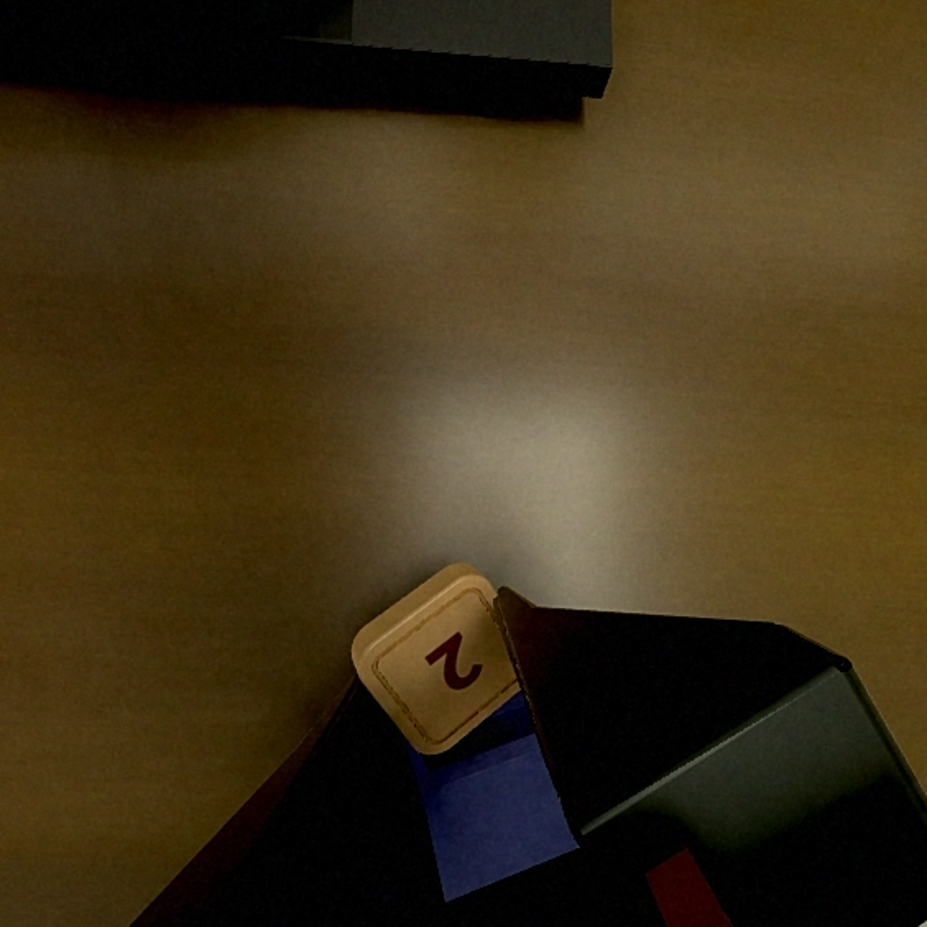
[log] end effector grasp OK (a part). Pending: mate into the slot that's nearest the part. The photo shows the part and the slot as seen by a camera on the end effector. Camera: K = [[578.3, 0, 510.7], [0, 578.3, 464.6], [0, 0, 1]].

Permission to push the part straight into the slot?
Not yet. Tilt the part's rear end 14 deg to the right, pivoting on its leading end. Roll it 13 deg clockwise, as seen from its rear end. Shift the part 1 mm to the left and 8 mm further from the camera. Then guide it straight in.
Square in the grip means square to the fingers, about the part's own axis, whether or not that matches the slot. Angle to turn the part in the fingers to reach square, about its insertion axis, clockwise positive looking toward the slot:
+13°
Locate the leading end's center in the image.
(482, 707)
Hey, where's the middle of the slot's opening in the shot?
(484, 736)
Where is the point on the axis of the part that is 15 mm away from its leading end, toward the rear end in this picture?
(444, 653)
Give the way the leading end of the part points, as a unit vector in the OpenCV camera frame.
[0.45, 0.82, 0.35]
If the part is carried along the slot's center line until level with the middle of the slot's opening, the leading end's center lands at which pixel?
(499, 761)
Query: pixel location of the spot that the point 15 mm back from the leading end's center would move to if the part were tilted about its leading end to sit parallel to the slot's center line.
(462, 644)
